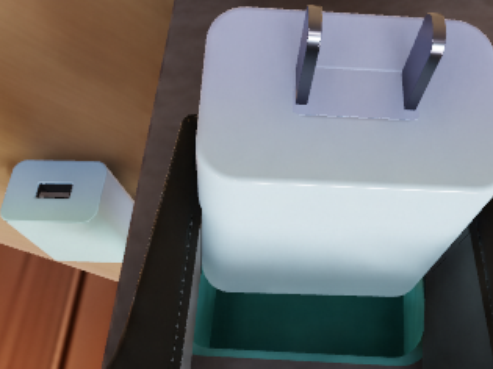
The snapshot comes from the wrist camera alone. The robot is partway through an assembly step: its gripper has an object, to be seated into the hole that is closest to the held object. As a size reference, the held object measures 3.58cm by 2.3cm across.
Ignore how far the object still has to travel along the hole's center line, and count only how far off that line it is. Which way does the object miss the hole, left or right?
right
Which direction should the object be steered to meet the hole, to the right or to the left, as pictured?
It should be steered to the left.
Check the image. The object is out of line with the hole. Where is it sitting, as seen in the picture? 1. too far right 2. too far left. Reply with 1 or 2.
1
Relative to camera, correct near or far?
Near
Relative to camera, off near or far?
Far
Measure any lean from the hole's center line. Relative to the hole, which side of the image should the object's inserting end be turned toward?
Right
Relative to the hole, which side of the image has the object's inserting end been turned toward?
Left
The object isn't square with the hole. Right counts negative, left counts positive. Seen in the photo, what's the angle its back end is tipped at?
-7°
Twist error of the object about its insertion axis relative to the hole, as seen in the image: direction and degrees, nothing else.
counterclockwise 3°
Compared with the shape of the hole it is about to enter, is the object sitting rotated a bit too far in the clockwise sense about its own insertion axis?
No
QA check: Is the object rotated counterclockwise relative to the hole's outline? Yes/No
Yes
